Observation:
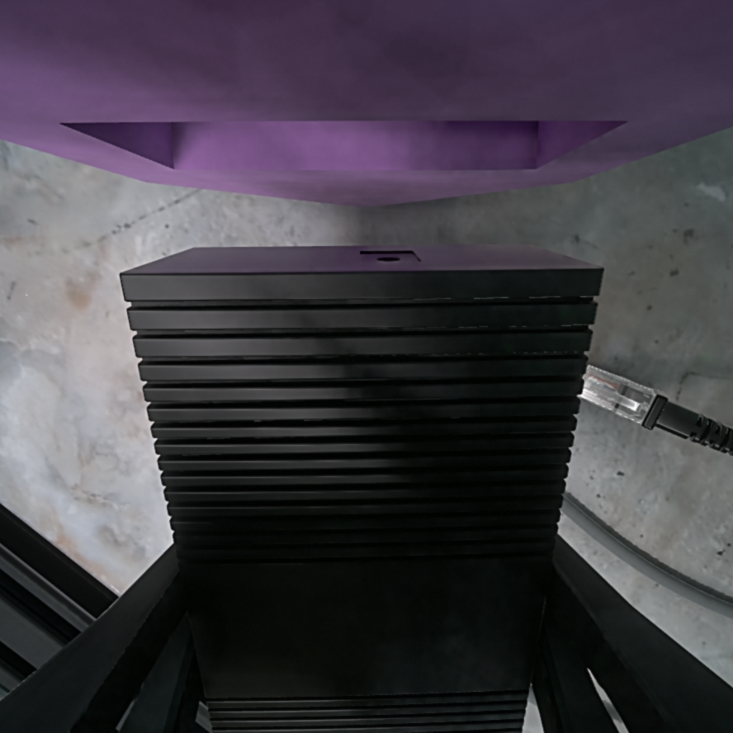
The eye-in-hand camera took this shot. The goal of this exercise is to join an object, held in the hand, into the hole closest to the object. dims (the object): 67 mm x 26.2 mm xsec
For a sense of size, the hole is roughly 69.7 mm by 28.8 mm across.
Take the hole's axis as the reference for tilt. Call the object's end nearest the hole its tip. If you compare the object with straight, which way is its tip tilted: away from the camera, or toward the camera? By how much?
Toward the camera, 8 degrees
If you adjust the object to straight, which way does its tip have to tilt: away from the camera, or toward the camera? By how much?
Away from the camera, 8 degrees
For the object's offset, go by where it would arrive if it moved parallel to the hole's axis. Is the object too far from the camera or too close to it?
Too far from the camera, by 1.5 mm.
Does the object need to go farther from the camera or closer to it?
Closer to the camera, by 1.5 mm.
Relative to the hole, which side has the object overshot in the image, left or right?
Right
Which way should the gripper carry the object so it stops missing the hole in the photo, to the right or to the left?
It should carry it to the left.
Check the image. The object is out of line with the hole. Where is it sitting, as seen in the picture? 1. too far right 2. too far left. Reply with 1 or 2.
1
